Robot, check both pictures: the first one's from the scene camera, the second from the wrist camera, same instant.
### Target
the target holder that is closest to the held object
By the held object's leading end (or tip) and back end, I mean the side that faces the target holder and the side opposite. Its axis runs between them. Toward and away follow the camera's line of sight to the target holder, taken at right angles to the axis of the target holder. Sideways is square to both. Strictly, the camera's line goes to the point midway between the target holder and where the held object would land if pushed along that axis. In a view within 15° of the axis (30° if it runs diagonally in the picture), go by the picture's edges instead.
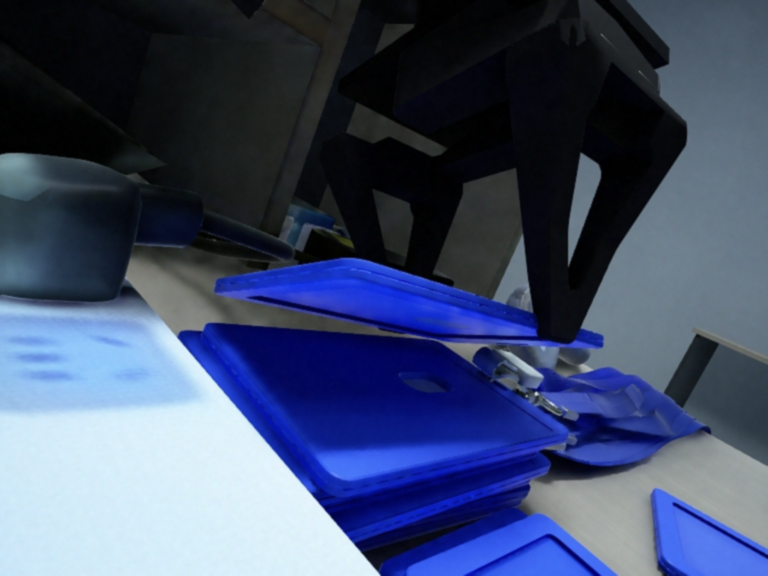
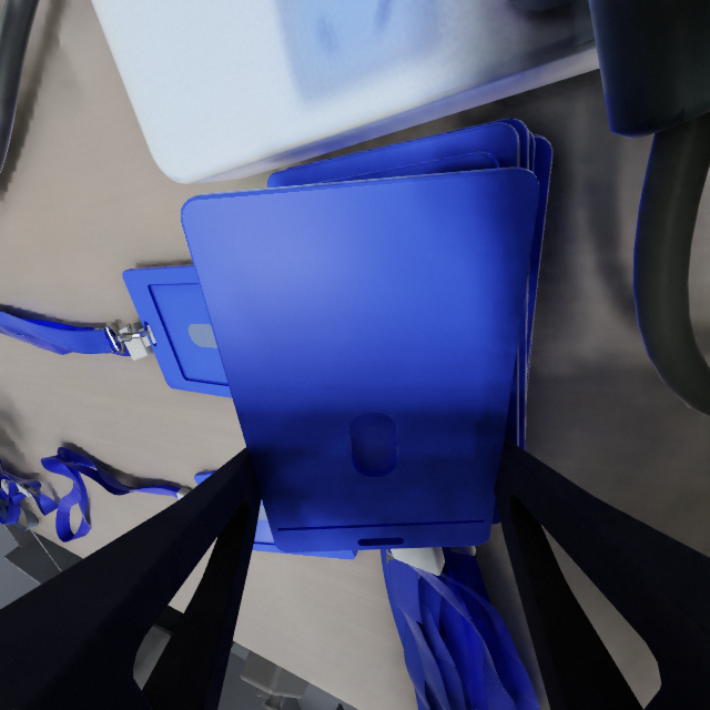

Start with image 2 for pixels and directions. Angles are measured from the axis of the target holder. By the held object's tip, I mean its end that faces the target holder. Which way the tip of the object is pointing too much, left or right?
It points too much to the left.
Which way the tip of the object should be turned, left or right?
It should be turned to the right.
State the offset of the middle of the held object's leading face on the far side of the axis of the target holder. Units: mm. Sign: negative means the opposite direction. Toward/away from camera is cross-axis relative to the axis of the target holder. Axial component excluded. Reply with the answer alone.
-2.9
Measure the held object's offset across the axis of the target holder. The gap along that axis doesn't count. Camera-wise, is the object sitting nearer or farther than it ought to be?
nearer
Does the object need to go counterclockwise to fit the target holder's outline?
Yes
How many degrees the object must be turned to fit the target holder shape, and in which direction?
7° counterclockwise
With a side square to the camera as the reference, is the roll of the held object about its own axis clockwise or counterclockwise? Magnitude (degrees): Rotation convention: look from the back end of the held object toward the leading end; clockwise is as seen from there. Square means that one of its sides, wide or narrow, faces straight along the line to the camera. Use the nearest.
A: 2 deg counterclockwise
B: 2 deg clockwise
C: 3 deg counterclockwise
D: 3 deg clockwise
A
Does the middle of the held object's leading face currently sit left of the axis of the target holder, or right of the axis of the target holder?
Right
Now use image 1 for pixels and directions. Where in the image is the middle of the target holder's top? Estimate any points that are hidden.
[407, 382]
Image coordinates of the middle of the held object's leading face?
[420, 323]
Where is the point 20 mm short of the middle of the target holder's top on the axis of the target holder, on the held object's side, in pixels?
[432, 325]
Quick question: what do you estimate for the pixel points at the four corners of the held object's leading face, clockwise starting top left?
[208, 293], [350, 277], [608, 349], [450, 342]
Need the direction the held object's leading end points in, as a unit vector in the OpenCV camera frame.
[-0.12, 0.98, -0.17]
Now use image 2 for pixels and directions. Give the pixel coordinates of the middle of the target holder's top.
[382, 370]
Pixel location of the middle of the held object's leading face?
[371, 406]
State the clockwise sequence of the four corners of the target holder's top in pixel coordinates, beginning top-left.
[246, 195], [498, 145], [505, 529], [323, 483]
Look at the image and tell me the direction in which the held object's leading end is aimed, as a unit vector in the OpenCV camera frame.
[0.01, -0.50, 0.87]
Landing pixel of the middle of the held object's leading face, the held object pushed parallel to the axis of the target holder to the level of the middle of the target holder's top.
[397, 373]
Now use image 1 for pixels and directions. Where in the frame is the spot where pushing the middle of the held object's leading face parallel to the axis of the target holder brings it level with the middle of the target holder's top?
[398, 374]
